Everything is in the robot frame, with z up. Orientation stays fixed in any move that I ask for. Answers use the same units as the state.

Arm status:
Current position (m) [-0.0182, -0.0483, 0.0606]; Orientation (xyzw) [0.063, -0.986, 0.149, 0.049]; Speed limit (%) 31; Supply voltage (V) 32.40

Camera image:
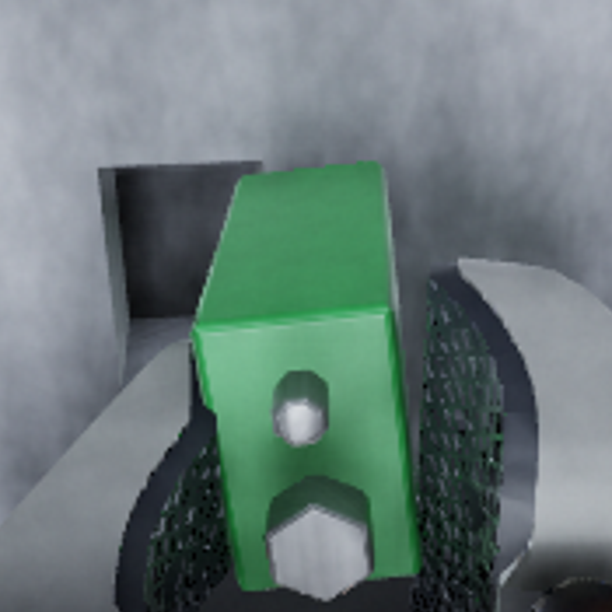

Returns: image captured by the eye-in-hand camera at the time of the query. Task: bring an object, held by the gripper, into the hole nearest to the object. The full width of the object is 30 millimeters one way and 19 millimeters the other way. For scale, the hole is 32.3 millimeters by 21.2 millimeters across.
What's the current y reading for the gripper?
-0.0483 m
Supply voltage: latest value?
32.40 V
